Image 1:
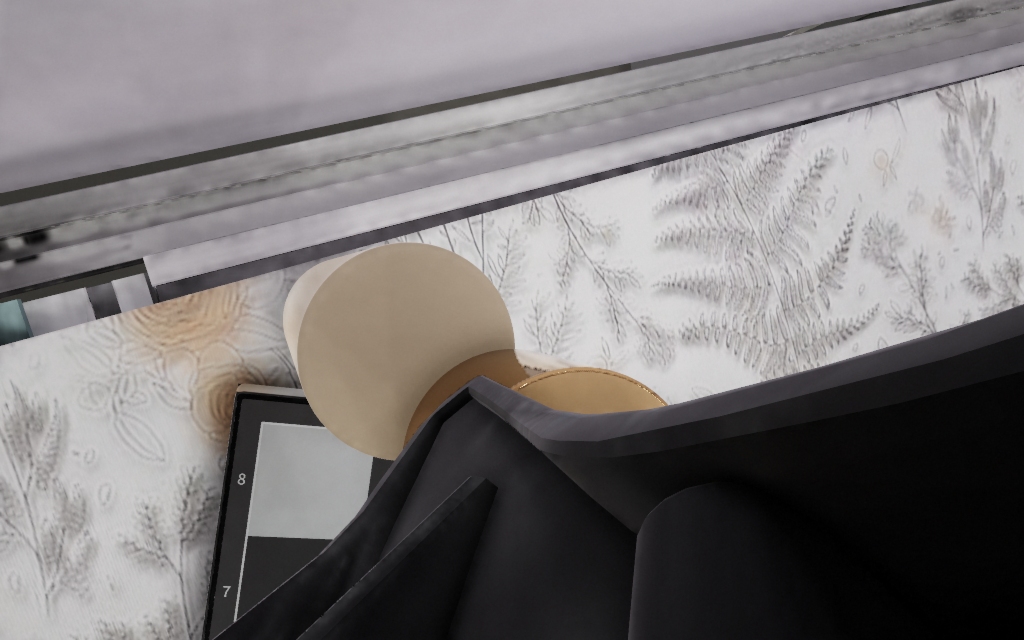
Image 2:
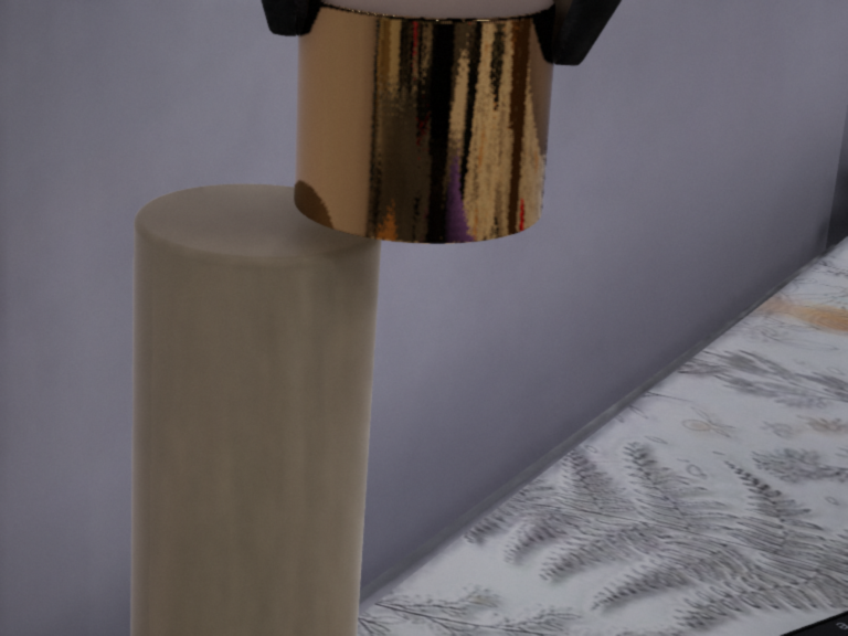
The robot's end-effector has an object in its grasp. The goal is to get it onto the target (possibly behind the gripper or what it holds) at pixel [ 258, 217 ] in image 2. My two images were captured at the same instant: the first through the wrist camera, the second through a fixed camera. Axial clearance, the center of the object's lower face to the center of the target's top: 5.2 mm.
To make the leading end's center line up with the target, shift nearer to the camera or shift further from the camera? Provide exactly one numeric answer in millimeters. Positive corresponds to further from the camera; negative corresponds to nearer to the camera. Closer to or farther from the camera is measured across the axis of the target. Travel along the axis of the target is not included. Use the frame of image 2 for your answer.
+3.4

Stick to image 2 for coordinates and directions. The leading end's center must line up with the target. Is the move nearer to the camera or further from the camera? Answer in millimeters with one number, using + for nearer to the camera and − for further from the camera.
-3.4

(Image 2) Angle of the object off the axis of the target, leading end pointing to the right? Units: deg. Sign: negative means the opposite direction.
+1
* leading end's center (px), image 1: [509, 456]
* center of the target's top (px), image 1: [412, 352]
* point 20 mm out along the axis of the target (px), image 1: [433, 363]
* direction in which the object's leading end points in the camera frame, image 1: [-0.29, -0.04, 0.96]
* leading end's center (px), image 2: [418, 204]
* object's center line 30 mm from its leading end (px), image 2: [427, 30]
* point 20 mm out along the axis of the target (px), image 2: [262, 105]
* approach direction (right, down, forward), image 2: [-0.07, 0.93, 0.36]
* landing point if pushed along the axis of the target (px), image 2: [416, 232]
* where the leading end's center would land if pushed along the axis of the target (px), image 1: [502, 451]

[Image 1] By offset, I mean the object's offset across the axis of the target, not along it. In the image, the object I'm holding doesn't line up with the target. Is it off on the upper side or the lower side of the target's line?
lower

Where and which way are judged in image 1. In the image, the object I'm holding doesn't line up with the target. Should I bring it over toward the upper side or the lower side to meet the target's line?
upper
